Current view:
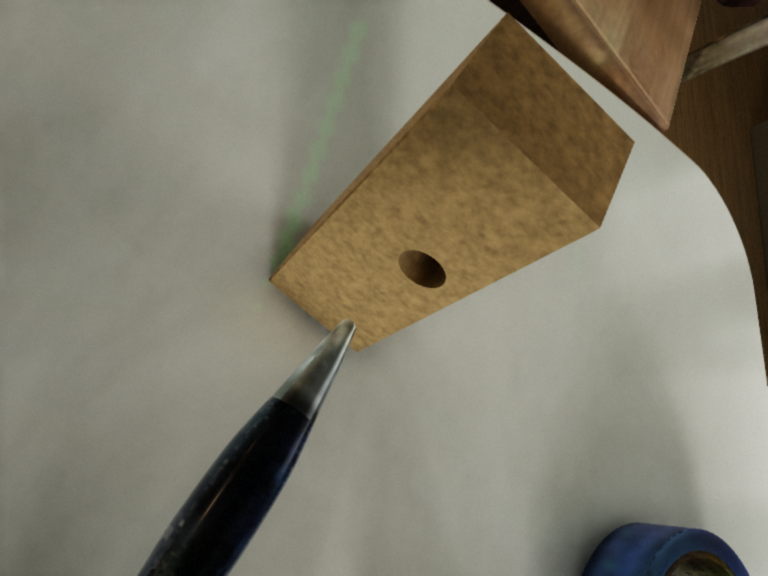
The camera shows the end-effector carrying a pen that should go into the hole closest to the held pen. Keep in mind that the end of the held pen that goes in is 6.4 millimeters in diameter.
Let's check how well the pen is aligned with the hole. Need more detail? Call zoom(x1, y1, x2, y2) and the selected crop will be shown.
zoom(120, 90, 560, 530)
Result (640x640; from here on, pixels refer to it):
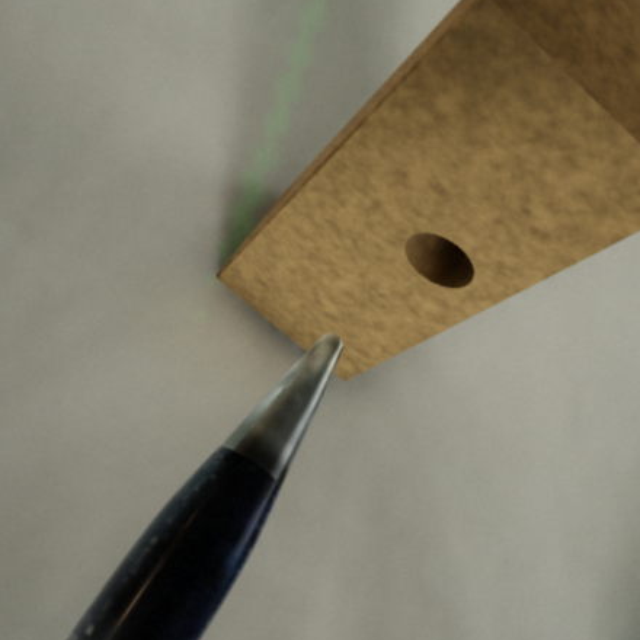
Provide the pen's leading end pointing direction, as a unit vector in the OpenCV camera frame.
[0.49, -0.75, 0.44]
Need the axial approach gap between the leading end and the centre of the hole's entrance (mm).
28
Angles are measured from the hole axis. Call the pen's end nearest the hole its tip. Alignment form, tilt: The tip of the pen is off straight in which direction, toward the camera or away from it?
The tip is off straight by 6° toward the camera.
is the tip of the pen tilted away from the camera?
no
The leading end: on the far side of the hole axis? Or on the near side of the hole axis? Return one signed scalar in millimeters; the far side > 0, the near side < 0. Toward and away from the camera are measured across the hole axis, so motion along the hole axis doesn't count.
-14
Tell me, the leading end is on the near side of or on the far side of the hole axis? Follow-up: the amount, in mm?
14 mm to the near side
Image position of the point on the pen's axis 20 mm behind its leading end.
(243, 476)
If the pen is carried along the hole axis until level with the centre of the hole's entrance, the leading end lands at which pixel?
(434, 190)
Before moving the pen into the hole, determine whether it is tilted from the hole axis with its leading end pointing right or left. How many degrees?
0°
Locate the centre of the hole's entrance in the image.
(439, 261)
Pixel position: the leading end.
(335, 338)
